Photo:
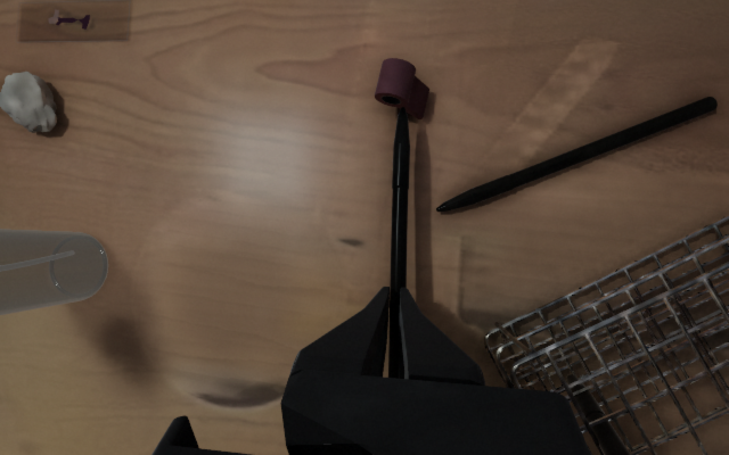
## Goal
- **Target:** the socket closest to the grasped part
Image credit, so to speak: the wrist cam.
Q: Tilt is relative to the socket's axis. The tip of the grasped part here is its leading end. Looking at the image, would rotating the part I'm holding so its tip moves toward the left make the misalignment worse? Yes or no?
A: Yes

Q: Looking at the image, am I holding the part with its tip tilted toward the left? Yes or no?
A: Yes

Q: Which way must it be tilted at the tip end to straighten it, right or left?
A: right

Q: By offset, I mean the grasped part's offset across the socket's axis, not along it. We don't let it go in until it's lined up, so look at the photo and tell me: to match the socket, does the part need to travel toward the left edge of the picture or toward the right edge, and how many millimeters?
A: Toward the left edge, 6.6 mm

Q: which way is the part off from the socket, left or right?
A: right

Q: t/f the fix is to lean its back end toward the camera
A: false

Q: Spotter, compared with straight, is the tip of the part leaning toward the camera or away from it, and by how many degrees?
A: Away from the camera, 5°

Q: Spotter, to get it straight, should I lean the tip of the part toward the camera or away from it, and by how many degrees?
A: Toward the camera, 5°
